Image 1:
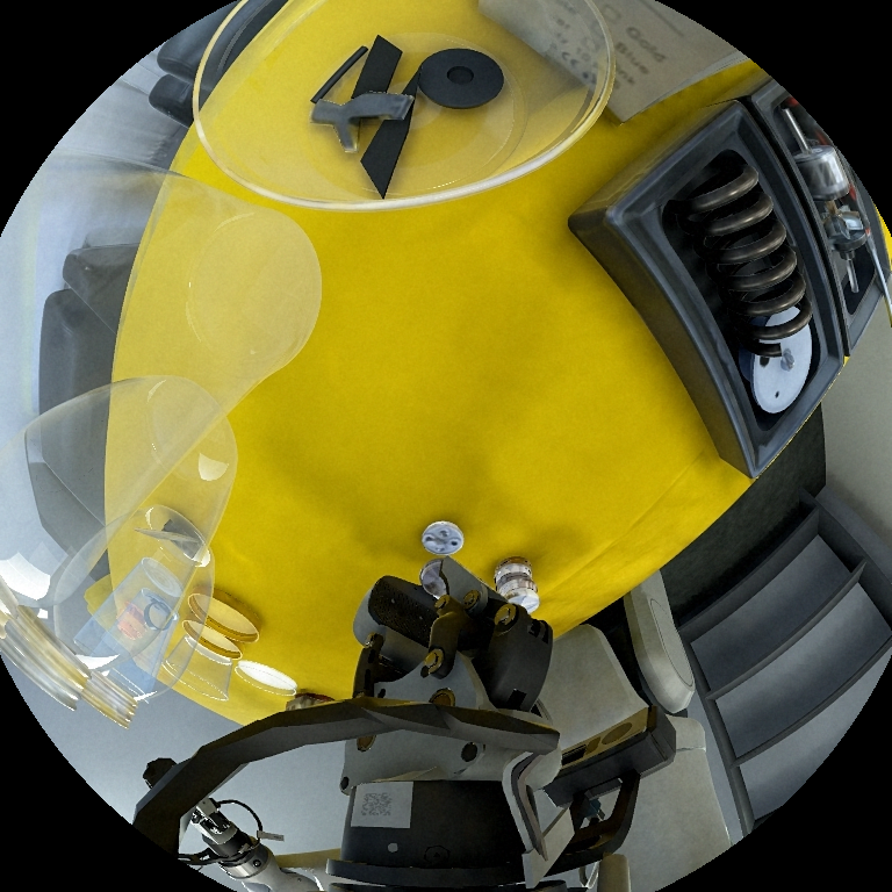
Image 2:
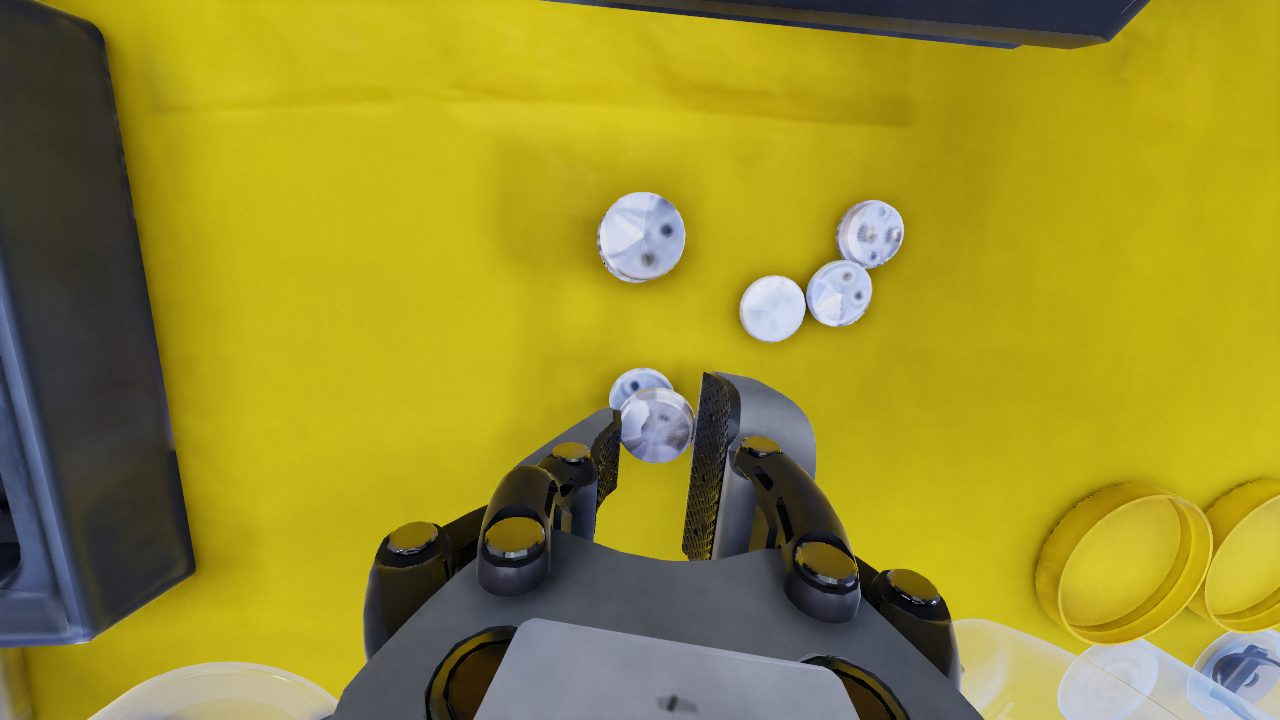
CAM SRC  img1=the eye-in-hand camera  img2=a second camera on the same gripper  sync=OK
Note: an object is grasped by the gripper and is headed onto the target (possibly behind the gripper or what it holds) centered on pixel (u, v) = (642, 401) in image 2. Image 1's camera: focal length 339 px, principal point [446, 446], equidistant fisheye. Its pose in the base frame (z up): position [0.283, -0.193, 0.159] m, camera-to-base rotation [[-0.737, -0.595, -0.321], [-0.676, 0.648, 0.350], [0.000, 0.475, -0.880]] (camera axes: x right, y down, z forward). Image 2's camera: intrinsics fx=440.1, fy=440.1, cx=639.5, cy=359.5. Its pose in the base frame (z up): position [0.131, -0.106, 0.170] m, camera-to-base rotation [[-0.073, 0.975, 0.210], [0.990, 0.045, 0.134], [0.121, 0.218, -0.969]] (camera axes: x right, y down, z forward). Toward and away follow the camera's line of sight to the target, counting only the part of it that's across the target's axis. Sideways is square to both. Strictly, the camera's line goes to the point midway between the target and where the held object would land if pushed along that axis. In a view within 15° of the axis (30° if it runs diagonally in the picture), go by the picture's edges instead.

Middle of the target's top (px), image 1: [442, 541]
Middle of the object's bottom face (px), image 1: [442, 574]
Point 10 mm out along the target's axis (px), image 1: [442, 553]
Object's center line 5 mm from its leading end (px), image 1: [442, 580]
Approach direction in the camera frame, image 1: [0.00, -0.48, 0.88]
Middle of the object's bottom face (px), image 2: [656, 422]
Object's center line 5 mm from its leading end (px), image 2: [656, 429]
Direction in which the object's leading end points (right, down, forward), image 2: [0.03, -0.31, 0.95]
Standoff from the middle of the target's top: 25.8 mm
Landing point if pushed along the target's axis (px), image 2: [645, 399]
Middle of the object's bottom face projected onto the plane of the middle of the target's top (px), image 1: [442, 543]
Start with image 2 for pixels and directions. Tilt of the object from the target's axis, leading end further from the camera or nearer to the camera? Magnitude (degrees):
2 degrees nearer
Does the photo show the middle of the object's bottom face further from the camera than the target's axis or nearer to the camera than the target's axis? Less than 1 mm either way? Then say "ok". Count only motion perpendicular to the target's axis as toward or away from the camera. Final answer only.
ok
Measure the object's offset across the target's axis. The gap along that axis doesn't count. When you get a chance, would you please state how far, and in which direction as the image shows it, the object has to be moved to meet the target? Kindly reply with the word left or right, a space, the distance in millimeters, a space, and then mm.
left 1.5 mm
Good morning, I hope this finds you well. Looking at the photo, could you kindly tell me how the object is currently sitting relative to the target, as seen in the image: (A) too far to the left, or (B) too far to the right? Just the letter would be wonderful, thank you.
B
